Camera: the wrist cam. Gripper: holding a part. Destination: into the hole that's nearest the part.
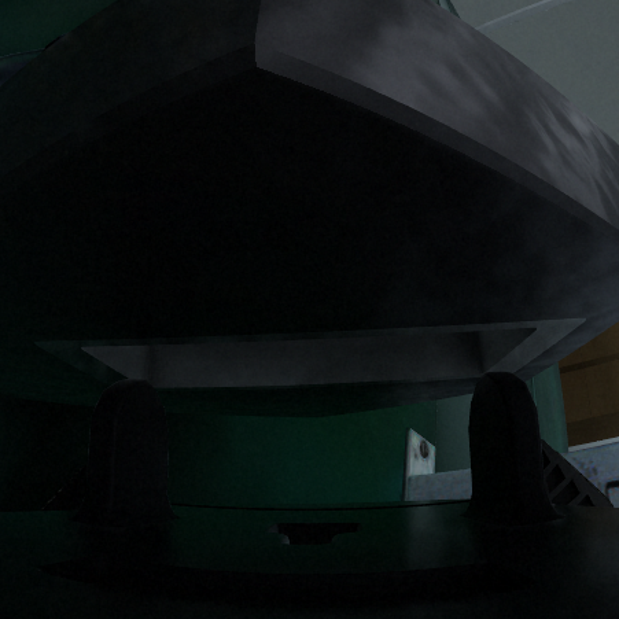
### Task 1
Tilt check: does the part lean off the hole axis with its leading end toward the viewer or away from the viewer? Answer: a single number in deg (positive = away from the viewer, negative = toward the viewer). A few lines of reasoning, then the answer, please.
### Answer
If it were straight, the part would be seen about 77° from end-on
It's seen about 77° from end-on
Its rear end leans 77 - 77 = 0°
So: 0

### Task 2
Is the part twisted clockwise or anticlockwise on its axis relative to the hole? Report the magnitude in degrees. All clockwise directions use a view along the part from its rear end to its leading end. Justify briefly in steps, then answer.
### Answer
Across its leading end, its midline runs from (126, 380) to (506, 372)
Matched to the hole, that would run from (124, 379) to (505, 373)
So it's rolled about 1° anticlockwise
So: Anticlockwise, 1 deg

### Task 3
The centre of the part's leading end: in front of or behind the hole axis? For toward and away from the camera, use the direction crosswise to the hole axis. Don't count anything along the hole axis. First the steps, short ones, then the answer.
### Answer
Leading end at (311, 381), hole at (308, 365)
Gap along the axis ≈ 3.4 mm
Pushed straight in, it lands at (310, 360)
Its miss has a component of 5.6 px toward the viewer
Scale that way ≈ 1.66 px/mm
Offset = 5.6 / 1.66 = 3.4 mm
So: In front

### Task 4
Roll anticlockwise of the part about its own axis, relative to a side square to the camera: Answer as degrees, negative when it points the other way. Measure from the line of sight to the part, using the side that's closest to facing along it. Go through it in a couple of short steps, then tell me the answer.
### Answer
Across its leading end, its midline runs from (126, 380) to (506, 372)
Square to the camera, that would run from (120, 377) to (501, 375)
So it's rolled about 4° anticlockwise
So: 4

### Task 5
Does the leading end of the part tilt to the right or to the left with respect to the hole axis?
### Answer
Right

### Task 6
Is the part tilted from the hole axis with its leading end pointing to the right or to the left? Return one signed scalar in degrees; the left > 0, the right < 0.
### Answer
-2

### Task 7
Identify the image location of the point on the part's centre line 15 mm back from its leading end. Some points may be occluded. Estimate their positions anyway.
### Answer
(312, 477)

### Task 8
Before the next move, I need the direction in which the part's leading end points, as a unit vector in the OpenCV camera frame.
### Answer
[-0.02, -0.93, 0.37]

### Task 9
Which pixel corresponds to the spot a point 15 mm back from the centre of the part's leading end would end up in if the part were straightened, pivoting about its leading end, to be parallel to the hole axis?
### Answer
(315, 477)
